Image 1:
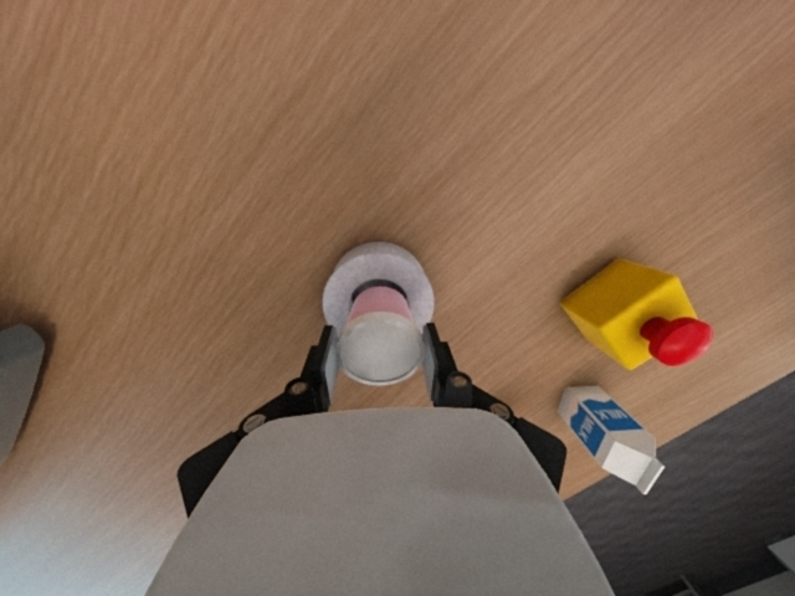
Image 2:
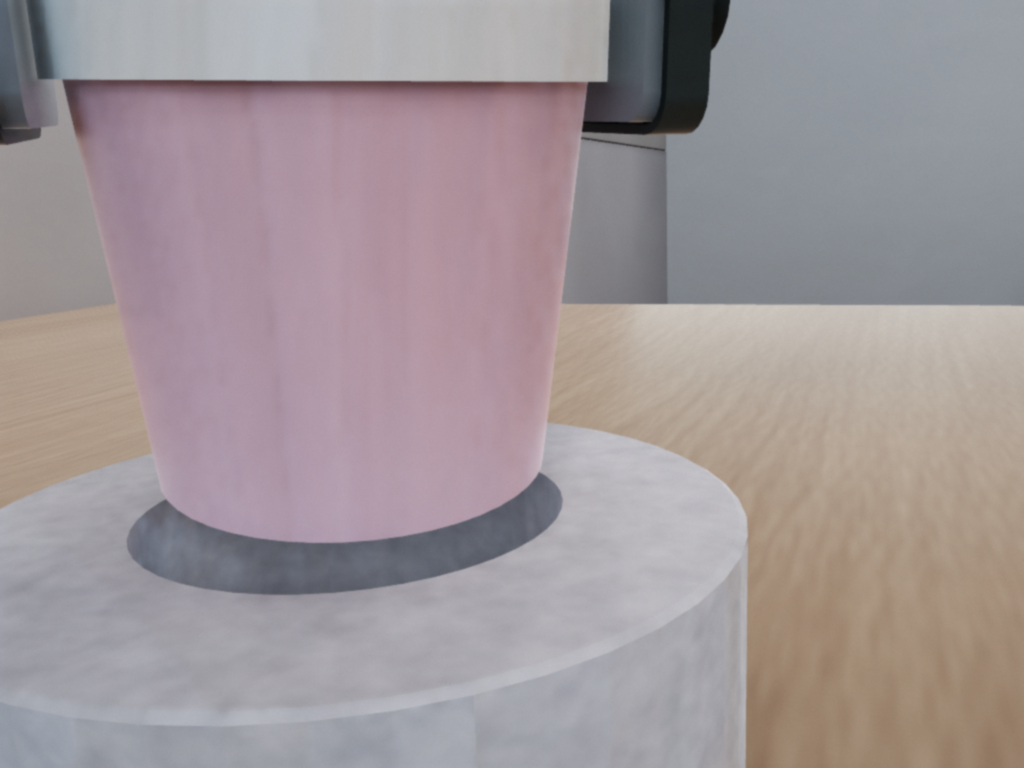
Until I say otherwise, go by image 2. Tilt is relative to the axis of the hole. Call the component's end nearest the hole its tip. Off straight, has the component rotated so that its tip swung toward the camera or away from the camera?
Away from the camera
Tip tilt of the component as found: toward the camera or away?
As found, the tip is tilted 7° away from the camera.
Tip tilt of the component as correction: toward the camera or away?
As correction, the tip should be tilted 7° toward the camera.
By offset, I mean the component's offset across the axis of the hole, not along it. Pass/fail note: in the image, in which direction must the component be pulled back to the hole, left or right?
Left
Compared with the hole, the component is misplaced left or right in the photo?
Right
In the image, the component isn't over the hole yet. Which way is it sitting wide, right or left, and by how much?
Right, 1.0 mm
